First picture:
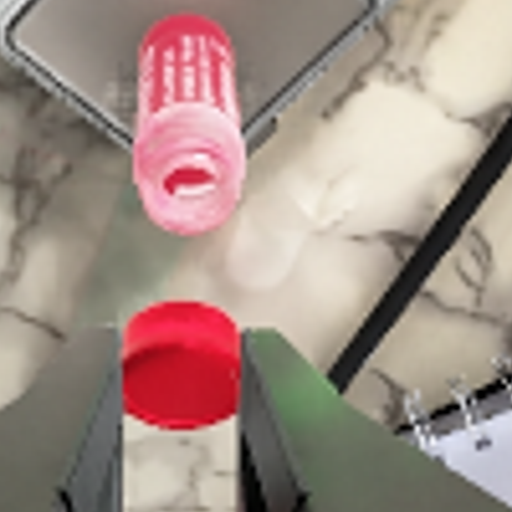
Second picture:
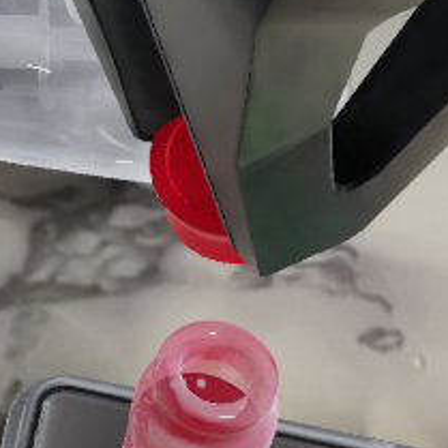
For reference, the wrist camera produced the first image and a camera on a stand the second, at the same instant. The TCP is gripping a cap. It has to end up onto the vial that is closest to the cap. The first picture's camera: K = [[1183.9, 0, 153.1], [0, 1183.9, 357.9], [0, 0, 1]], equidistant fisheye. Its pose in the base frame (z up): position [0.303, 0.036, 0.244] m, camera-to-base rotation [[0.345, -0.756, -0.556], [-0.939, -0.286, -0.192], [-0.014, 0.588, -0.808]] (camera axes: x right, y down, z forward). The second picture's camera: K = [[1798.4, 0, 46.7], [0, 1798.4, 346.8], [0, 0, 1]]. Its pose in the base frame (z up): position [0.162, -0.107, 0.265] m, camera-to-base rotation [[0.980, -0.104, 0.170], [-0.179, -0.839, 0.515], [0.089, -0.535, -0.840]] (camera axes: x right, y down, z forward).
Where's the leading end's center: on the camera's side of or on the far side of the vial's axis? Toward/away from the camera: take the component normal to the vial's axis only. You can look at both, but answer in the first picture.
far side
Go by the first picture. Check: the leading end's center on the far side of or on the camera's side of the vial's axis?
far side
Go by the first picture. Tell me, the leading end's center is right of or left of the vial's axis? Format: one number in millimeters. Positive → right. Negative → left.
-1.7
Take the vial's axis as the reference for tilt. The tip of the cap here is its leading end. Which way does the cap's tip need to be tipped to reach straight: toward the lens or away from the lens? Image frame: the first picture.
Away from the lens, by 14°.
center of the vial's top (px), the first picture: (190, 193)
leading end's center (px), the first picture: (181, 339)
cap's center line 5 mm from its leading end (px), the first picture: (181, 367)
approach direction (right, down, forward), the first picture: [0.01, -0.59, 0.81]
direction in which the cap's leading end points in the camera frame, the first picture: [0.01, -0.76, 0.65]
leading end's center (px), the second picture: (239, 199)
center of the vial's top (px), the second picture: (218, 369)
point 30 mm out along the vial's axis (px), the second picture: (263, 227)
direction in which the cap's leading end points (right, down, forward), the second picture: [0.12, 0.43, 0.90]
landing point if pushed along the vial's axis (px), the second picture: (188, 370)
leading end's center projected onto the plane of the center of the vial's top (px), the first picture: (180, 212)
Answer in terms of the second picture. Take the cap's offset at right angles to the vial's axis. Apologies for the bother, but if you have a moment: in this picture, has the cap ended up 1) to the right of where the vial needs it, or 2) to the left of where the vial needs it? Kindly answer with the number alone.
2
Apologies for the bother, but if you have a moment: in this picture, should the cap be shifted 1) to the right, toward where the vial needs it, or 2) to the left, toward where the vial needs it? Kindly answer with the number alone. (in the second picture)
1
